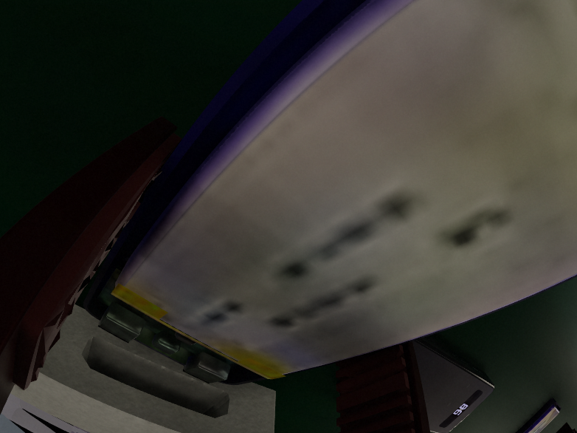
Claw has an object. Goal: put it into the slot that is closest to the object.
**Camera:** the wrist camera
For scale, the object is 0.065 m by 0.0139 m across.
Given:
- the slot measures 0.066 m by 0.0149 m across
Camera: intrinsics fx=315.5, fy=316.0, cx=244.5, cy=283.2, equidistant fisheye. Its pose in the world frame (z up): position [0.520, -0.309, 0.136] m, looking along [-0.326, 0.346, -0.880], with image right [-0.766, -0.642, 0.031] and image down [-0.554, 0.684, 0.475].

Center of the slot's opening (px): (158, 380)
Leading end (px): (161, 344)
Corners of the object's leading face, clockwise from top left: (99, 292), (227, 363), (220, 388), (84, 318)
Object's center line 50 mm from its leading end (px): (239, 302)
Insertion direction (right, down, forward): [-0.50, 0.63, 0.59]
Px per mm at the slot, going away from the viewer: 2.1
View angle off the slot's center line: 30°
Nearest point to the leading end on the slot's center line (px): (172, 360)
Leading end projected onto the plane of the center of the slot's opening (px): (147, 365)

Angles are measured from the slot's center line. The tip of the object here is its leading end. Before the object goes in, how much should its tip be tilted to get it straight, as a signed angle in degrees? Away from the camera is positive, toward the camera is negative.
-13°

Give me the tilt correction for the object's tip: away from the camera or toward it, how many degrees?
Toward the camera, 13°

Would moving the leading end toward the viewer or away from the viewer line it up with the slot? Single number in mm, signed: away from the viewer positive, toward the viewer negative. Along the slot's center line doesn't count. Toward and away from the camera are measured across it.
-3

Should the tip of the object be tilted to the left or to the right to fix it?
The tip should be tilted to the right.

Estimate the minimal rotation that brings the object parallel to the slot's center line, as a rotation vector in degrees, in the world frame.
[15, 5, 9]

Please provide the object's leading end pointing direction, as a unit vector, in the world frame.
[0.02, 0.88, -0.48]

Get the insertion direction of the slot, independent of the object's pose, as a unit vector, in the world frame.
[-0.16, 0.96, -0.24]

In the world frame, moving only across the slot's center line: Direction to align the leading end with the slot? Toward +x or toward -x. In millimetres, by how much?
-x, 6 mm
